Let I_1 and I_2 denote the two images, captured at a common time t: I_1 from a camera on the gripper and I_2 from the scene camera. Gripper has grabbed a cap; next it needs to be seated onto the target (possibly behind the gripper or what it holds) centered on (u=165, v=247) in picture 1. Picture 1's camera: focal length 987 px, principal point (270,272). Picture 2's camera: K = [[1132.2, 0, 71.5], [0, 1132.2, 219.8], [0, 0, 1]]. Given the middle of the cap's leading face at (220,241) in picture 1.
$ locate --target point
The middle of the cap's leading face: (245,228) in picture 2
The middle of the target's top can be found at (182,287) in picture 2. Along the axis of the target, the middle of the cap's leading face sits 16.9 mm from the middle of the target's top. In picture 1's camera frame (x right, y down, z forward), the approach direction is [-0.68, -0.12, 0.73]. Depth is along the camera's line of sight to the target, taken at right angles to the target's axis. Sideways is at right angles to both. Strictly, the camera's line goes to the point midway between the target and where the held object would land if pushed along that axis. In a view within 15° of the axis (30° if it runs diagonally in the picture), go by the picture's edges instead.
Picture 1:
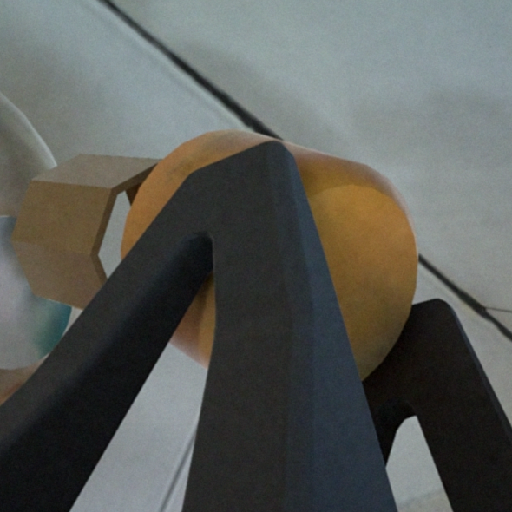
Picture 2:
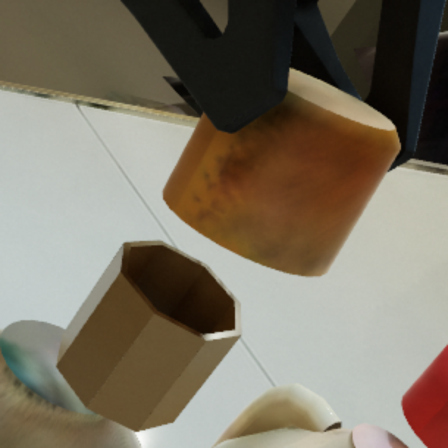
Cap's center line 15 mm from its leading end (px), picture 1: (279,271)
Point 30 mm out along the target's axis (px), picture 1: (292,269)
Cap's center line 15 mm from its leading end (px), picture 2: (281,157)
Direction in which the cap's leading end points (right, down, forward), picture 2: [-0.38, 0.86, 0.33]
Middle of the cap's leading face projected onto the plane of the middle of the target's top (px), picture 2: (197,293)
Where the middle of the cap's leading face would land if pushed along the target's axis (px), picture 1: (154,231)

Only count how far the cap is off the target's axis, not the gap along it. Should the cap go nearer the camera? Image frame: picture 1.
No

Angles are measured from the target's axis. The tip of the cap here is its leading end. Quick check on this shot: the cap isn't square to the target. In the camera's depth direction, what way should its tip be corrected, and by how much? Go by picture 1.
Toward the camera, 5°

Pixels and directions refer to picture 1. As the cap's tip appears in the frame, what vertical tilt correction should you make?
Tip tilted down

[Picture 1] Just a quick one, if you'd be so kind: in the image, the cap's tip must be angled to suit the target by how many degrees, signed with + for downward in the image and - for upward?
+11°

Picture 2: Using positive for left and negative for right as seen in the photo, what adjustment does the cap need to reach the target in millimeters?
+3.0 mm

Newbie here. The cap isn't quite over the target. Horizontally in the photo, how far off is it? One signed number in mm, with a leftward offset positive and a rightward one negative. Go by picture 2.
-3.0 mm
